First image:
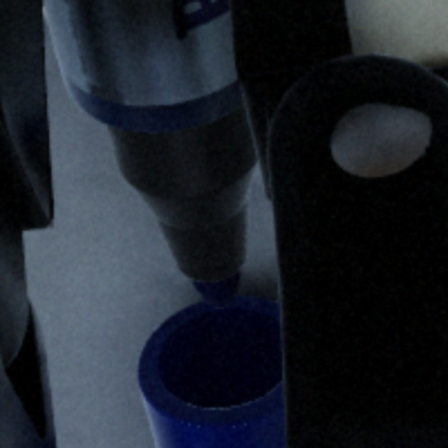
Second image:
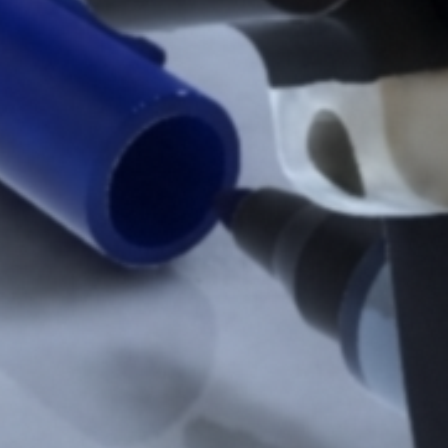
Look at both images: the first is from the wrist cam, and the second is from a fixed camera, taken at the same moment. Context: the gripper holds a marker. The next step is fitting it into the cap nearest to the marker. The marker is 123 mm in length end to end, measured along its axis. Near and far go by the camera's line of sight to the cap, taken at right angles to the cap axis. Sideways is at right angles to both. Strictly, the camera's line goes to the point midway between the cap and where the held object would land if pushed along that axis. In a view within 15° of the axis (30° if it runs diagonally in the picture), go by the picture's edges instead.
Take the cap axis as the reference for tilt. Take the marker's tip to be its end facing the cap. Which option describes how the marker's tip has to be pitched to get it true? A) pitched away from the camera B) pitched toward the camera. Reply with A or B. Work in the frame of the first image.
B
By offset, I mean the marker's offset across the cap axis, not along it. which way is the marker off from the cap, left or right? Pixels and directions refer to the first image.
right
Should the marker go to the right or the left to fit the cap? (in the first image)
It should go to the left.
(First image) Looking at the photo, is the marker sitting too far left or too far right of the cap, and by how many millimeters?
Too far right, 1 mm
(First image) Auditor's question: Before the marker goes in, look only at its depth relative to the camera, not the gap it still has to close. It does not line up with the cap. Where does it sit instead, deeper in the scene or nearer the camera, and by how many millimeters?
Nearer the camera, 2 mm
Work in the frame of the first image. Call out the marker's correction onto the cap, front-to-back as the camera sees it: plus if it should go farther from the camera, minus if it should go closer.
+2 mm
